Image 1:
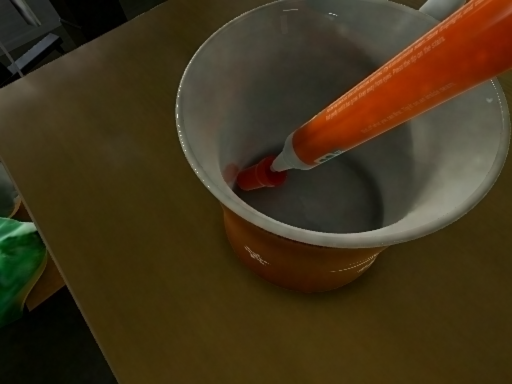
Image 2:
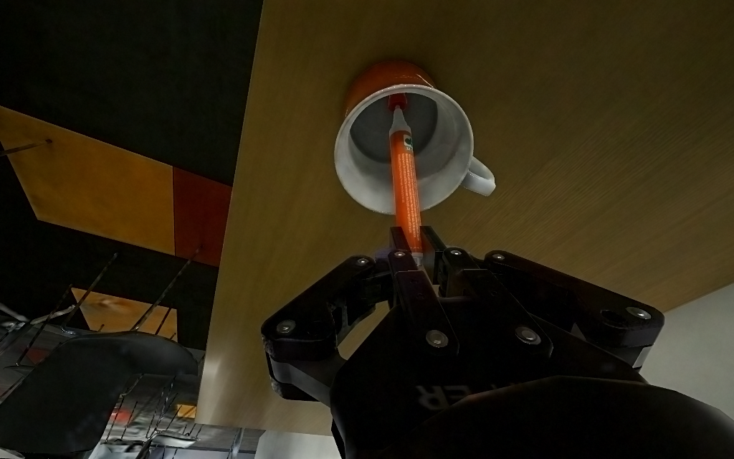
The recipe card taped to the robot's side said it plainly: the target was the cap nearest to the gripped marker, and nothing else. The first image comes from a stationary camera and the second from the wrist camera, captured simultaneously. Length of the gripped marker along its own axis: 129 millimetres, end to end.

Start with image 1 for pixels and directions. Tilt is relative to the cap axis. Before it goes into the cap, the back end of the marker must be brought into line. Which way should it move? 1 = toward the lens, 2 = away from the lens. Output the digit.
2

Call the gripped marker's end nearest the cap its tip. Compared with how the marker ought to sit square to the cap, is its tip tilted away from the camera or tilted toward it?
Away from the camera

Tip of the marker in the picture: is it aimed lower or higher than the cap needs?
lower

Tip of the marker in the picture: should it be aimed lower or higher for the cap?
higher

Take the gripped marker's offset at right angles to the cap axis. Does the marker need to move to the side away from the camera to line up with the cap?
Yes

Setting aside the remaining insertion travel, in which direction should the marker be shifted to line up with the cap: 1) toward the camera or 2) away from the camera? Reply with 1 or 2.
2

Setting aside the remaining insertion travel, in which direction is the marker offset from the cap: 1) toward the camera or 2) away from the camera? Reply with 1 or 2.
1

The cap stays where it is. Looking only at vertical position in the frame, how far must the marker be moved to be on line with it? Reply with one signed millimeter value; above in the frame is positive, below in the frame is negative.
-1 mm
